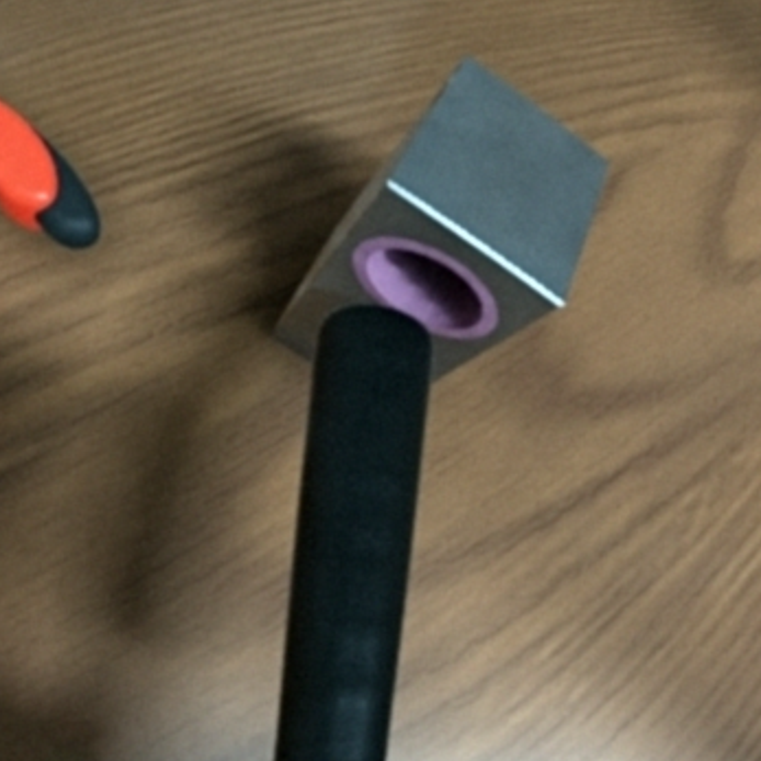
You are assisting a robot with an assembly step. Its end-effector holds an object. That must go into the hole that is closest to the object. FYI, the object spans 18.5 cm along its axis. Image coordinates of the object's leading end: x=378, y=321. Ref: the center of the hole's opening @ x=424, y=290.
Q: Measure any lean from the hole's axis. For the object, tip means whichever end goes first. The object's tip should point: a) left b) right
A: b
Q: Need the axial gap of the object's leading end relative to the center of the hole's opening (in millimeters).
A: 7.7 mm
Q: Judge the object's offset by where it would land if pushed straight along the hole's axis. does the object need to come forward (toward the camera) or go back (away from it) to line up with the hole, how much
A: forward, 2.6 mm
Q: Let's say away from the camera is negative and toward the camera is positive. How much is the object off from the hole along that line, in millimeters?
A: -2.6 mm
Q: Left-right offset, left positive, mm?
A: 4.5 mm
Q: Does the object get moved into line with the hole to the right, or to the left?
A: right
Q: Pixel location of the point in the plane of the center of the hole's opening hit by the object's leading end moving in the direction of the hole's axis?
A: x=396, y=286
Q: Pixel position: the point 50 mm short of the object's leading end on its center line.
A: x=342, y=633
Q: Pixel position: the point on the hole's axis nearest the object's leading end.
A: x=406, y=326
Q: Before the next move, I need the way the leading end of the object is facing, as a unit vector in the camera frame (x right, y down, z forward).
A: [0.10, -0.89, 0.44]
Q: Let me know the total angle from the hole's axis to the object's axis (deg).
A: 18°
